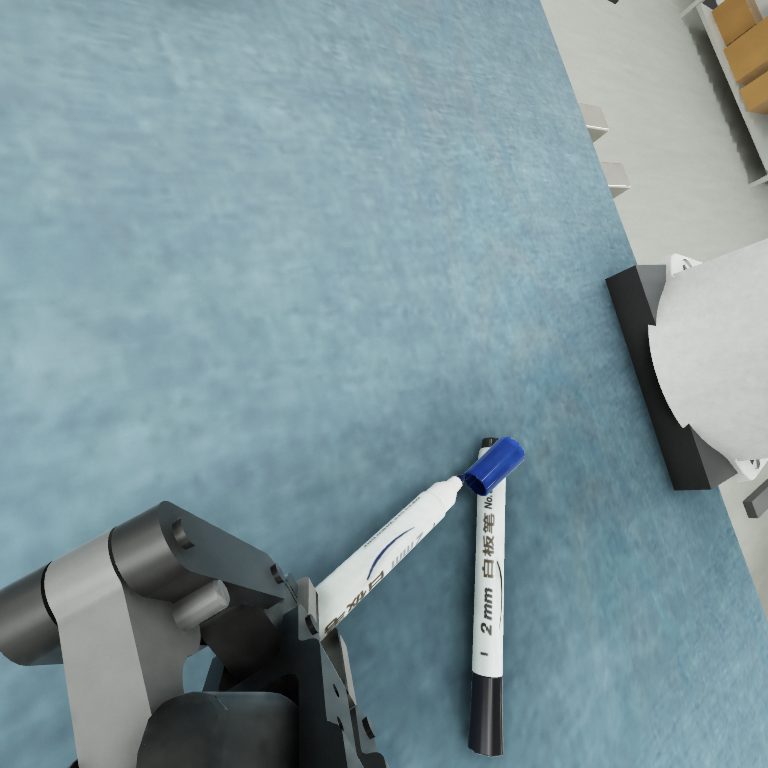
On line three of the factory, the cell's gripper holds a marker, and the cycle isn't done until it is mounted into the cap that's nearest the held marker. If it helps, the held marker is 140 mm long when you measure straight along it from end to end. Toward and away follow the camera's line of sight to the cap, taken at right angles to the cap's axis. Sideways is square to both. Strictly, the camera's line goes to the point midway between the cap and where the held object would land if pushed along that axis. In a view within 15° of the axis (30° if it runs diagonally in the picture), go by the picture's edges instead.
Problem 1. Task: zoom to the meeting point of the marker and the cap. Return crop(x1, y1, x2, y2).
crop(410, 440, 510, 540)
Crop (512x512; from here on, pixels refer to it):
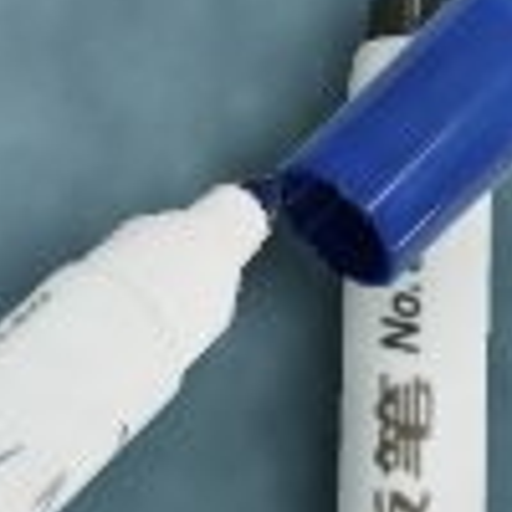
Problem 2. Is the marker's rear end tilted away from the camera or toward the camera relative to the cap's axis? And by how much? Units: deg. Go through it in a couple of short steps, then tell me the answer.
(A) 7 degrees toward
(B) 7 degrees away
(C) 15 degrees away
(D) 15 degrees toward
If it were straight, the marker would be seen about 63° from end-on
It's seen about 48° from end-on
Its rear end leans 63 - 48 = 15° toward the camera, so its leading end points away from the camera
So: D
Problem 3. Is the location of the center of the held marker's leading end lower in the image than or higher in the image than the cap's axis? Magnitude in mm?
7.0 mm higher
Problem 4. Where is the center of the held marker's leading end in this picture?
(272, 183)
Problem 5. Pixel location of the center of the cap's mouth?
(333, 227)
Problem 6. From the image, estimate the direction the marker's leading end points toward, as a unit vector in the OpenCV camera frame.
[0.65, -0.38, 0.66]
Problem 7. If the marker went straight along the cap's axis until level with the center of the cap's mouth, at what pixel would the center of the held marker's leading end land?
(288, 168)
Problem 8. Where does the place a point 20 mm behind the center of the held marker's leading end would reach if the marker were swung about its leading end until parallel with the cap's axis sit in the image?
(132, 314)
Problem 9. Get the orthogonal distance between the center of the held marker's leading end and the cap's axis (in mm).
7.2
